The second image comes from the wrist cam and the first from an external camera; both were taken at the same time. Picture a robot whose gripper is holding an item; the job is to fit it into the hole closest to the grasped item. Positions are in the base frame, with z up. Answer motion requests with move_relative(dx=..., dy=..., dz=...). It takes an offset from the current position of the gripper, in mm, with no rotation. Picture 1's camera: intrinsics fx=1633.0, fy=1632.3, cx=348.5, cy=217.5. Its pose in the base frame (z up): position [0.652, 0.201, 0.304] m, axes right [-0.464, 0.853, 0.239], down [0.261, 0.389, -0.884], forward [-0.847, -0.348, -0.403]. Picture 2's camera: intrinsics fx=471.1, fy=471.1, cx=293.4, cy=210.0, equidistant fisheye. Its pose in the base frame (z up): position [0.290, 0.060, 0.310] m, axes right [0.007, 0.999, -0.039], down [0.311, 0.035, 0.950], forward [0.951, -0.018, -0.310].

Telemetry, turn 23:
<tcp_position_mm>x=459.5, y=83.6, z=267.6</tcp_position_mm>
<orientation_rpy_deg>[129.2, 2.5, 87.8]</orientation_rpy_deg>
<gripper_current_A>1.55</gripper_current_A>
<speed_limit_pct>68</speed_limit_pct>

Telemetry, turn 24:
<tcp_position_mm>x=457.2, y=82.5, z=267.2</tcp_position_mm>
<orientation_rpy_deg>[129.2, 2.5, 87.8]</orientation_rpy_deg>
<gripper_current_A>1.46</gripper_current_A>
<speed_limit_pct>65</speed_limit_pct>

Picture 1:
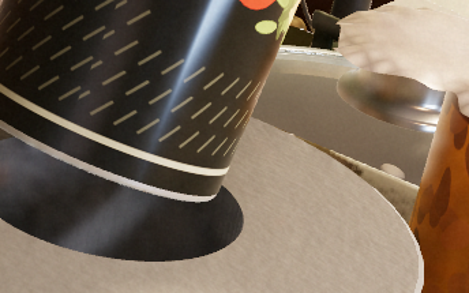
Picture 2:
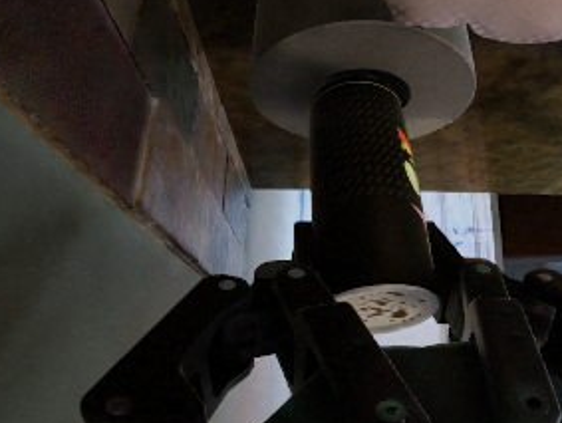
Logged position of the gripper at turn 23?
x=459.5, y=83.6, z=267.6
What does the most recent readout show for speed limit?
65%
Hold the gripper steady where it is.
move_relative(dx=0.0, dy=0.0, dz=0.0)
